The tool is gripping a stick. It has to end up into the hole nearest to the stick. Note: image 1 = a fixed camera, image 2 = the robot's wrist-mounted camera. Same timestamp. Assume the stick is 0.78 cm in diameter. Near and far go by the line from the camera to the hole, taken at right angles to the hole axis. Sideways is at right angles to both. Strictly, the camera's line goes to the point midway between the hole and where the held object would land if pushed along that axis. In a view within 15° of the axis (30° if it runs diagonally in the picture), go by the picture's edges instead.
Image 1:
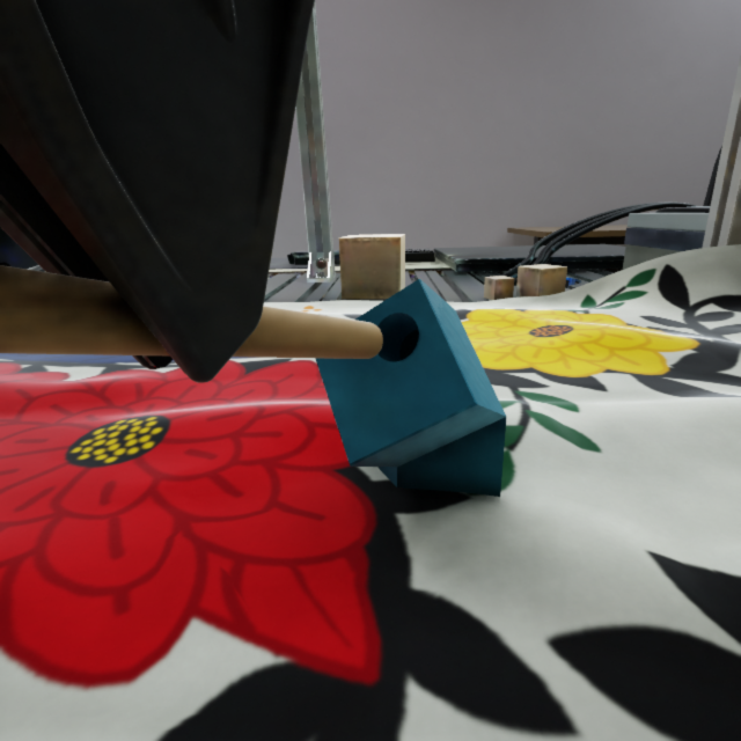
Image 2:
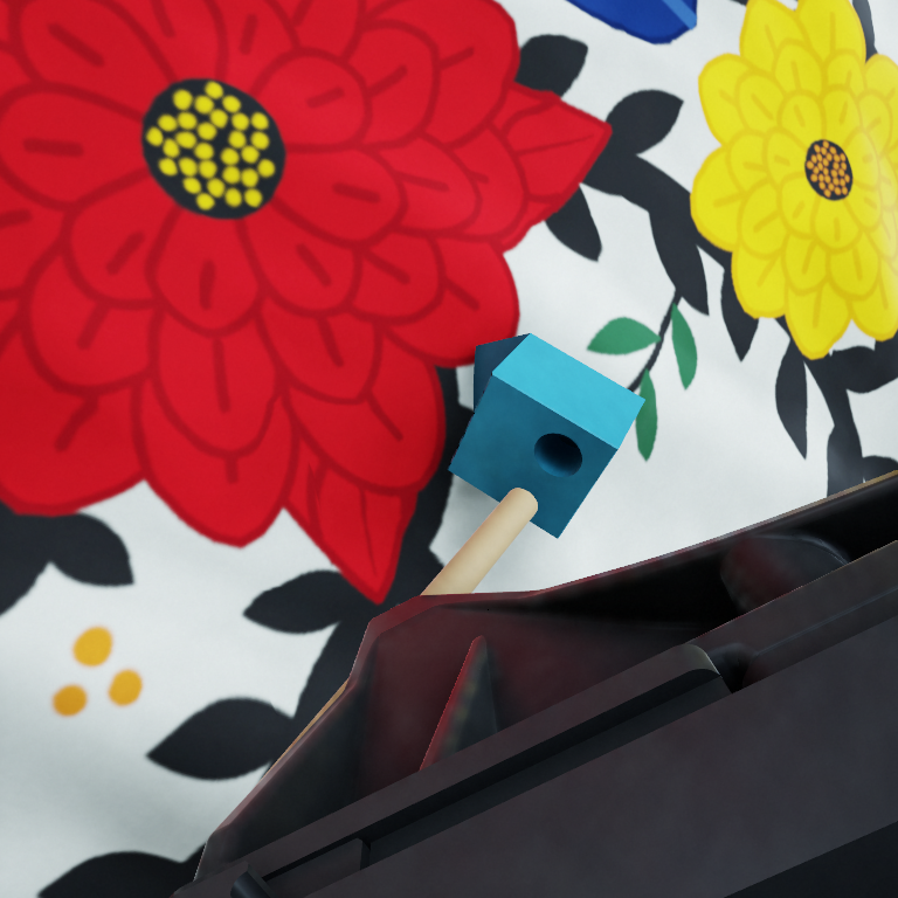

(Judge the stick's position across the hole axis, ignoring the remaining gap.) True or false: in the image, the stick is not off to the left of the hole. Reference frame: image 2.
False
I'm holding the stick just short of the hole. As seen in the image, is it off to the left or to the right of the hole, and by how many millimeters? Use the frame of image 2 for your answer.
To the left, 0.7 mm
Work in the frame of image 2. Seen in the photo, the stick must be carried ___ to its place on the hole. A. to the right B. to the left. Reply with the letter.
A
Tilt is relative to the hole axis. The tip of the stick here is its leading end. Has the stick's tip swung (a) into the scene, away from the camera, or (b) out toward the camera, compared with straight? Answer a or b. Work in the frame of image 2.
b
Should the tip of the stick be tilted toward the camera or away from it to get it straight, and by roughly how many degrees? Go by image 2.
Away from the camera, 11°
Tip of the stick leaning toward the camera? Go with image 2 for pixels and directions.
Yes
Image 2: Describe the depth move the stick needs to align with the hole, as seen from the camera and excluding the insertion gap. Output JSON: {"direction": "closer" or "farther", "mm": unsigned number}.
{"direction": "closer", "mm": 4.9}
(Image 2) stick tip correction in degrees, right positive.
-5
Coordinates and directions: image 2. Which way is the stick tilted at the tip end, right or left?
Right
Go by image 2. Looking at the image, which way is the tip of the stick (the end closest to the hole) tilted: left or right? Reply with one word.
right
